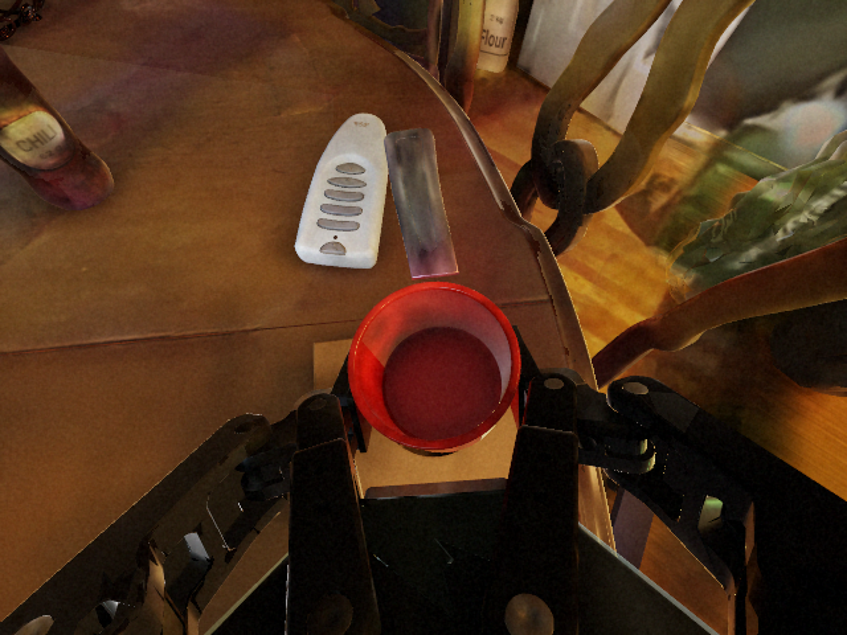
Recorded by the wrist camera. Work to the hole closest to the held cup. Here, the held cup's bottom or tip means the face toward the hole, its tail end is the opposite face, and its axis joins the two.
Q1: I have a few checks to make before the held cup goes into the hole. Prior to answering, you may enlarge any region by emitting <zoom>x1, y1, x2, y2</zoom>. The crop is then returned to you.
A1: <zoom>310, 300, 530, 520</zoom>
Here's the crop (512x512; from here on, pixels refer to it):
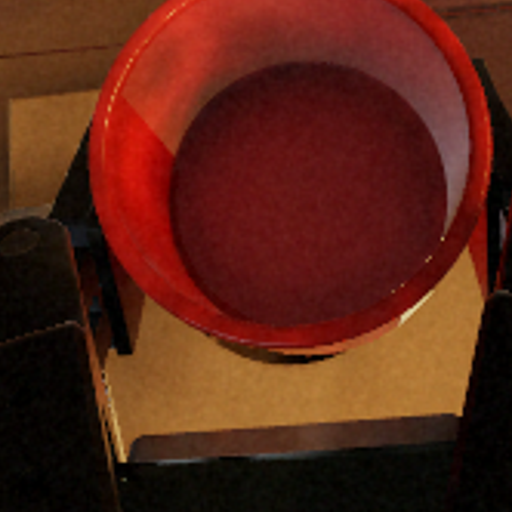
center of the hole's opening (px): (286, 229)
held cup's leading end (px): (305, 195)
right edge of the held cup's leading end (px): (459, 191)
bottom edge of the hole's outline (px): (287, 365)
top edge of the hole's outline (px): (284, 110)
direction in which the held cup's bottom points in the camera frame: [0.12, 0.39, 0.91]
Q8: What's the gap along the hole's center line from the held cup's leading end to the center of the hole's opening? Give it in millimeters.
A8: Can't tell exactly from nearly end-on: roughly 28 to 46 mm. A look from the side would help.
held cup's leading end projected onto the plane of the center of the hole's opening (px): (290, 246)
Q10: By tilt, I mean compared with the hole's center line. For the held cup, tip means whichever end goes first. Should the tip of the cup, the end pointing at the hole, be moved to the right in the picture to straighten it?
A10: No
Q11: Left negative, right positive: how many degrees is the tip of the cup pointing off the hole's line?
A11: 10°
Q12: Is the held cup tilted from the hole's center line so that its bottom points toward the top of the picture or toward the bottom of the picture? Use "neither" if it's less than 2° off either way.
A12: up
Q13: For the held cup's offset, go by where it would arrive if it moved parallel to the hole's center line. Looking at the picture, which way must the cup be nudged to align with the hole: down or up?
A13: Up
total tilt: 10°
